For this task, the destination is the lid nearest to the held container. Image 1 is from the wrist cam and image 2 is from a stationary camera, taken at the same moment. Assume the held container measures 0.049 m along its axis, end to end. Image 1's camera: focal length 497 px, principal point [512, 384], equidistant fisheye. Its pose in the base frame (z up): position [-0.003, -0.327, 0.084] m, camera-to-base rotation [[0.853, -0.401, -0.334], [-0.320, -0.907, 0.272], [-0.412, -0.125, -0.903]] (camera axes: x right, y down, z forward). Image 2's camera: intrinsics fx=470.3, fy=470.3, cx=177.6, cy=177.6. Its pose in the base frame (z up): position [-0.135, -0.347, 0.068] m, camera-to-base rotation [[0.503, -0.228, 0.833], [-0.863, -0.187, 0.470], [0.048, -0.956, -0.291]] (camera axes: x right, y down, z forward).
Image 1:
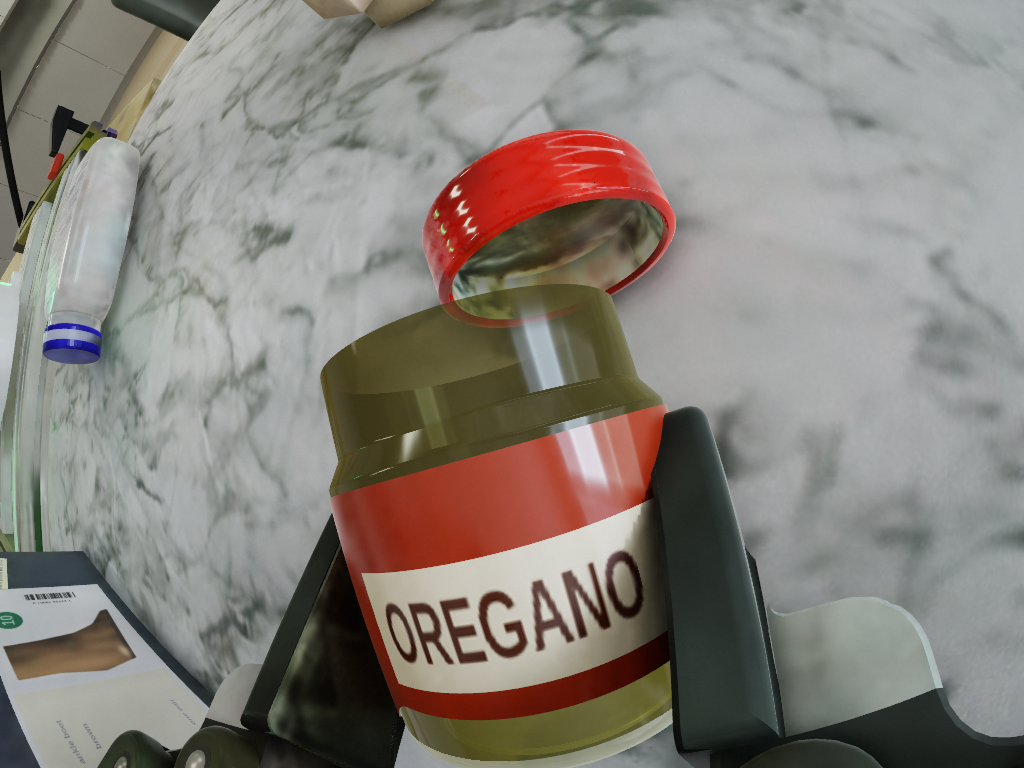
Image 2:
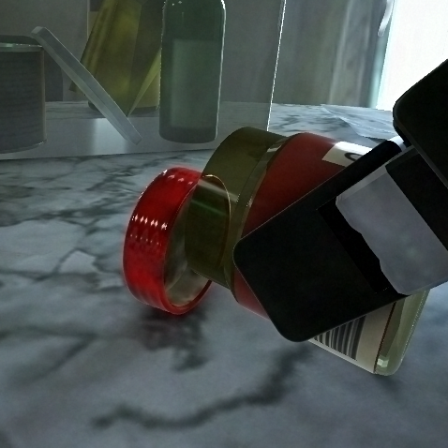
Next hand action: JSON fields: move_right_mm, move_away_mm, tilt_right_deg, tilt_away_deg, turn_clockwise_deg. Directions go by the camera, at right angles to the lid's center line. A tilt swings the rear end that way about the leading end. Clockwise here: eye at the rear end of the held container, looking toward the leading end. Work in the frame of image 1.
{"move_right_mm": 17.3, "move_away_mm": 16.4, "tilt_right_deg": 2, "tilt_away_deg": -6, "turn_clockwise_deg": 0}
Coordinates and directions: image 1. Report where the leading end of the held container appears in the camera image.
[468, 348]
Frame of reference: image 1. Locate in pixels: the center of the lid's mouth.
[562, 270]
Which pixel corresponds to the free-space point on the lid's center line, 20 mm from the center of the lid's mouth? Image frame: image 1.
[602, 375]
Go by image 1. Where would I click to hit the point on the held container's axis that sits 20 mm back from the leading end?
[509, 493]
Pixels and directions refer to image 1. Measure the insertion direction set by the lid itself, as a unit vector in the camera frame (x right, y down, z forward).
[-0.30, -0.92, 0.27]
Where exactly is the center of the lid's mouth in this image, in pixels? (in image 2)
[199, 245]
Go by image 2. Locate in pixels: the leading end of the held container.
[229, 202]
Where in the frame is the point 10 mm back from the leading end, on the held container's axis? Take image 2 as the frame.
[264, 215]
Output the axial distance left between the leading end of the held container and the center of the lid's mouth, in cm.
1.42
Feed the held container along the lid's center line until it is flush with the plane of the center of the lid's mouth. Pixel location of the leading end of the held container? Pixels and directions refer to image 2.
[182, 191]
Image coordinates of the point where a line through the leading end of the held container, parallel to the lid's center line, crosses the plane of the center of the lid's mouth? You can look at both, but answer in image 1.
[443, 261]
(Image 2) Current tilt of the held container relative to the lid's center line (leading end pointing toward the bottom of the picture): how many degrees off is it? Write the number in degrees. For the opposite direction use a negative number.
-6
